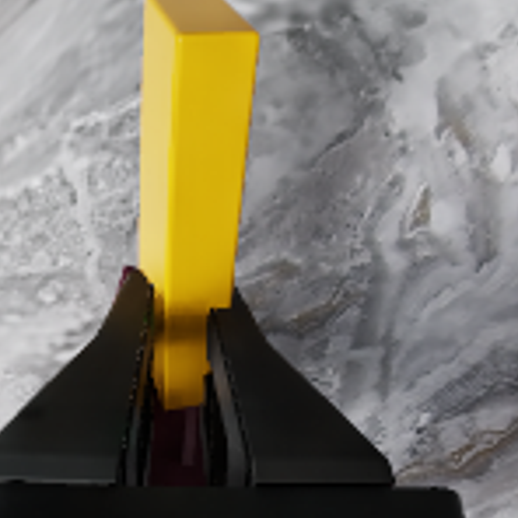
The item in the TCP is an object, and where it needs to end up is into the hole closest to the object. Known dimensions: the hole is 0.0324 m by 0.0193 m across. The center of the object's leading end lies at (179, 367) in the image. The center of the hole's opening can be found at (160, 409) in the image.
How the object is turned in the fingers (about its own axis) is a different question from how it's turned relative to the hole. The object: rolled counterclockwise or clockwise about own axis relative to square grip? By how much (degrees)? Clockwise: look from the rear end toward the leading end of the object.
15° counterclockwise
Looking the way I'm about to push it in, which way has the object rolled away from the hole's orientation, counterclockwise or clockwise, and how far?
Counterclockwise, 18°.
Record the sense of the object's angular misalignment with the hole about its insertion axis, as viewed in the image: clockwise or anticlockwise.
anticlockwise
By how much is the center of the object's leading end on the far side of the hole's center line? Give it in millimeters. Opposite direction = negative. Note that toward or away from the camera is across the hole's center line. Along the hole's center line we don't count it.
1
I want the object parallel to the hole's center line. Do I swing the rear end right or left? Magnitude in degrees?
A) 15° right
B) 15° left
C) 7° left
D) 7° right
A
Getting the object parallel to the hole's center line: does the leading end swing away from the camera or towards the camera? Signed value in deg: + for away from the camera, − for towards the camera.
-4
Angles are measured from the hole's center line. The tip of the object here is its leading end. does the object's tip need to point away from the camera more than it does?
no
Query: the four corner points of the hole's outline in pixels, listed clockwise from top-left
(132, 357), (199, 375), (192, 466), (117, 447)
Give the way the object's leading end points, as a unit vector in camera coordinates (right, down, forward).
[-0.11, 0.71, 0.70]
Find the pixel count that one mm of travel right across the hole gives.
3.9
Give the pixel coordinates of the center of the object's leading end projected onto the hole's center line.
(177, 369)
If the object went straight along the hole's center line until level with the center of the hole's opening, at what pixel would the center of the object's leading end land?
(162, 408)
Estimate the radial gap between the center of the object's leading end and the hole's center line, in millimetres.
1
